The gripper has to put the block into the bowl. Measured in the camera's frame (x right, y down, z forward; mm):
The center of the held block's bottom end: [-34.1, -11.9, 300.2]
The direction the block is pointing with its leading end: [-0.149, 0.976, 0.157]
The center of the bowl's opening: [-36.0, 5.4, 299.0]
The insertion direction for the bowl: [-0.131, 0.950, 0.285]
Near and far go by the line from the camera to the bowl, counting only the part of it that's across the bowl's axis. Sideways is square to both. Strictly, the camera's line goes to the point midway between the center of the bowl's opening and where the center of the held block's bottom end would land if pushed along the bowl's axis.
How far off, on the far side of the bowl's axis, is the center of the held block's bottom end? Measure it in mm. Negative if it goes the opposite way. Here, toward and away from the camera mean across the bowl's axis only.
+6.0

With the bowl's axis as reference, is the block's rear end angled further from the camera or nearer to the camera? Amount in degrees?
7 deg further

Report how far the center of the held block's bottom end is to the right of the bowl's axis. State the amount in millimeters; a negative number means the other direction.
+0.3

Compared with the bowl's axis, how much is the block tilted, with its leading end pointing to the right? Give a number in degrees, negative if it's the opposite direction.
-2
